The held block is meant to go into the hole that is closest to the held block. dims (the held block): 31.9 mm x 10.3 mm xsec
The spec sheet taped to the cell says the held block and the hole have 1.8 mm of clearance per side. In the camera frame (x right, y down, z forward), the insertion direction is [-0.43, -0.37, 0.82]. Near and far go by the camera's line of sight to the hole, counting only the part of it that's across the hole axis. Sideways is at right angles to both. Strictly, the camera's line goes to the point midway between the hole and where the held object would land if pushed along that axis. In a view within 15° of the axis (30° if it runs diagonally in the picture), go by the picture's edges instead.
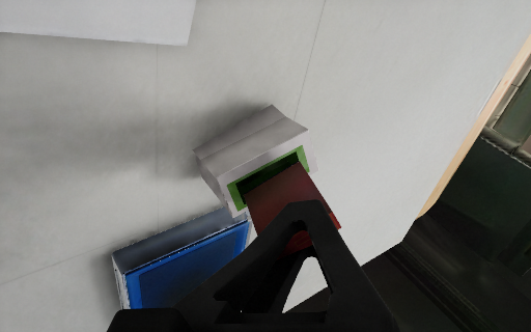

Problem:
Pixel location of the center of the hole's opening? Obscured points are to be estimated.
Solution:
x=270, y=178

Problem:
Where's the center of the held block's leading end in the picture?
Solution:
x=275, y=183

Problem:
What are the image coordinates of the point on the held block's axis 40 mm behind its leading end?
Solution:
x=300, y=235

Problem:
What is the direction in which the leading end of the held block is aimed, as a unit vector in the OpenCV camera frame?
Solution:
[-0.24, -0.49, 0.84]

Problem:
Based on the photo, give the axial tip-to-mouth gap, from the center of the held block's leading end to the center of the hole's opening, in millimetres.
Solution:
7.4 mm

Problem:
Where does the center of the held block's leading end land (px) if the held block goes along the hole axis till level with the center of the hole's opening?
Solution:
x=268, y=177

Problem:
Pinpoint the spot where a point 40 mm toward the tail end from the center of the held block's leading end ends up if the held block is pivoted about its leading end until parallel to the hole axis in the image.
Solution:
x=319, y=224

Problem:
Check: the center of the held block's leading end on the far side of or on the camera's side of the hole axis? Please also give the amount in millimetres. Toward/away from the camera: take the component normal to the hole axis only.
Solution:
camera's side, 0.7 mm

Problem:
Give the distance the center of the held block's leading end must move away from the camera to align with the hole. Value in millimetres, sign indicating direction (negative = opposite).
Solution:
0.7

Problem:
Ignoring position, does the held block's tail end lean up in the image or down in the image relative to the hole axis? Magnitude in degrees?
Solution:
down, 12 degrees

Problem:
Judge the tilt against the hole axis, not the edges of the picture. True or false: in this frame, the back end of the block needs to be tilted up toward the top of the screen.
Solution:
True

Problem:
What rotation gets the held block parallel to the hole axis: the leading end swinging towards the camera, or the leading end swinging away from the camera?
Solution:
towards

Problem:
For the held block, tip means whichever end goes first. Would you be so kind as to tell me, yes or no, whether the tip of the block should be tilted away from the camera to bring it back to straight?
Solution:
No

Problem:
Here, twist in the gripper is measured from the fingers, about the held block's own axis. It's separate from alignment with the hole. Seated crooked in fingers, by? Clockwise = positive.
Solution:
-11°

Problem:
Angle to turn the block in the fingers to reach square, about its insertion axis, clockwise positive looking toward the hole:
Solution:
+11°

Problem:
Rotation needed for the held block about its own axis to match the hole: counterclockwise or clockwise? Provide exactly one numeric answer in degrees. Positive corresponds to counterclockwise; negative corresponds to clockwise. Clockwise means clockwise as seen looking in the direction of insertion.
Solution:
-12

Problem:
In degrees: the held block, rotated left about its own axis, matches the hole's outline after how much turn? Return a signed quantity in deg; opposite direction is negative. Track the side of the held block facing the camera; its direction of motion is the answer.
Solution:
-12

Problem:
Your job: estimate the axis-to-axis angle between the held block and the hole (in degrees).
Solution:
13 degrees
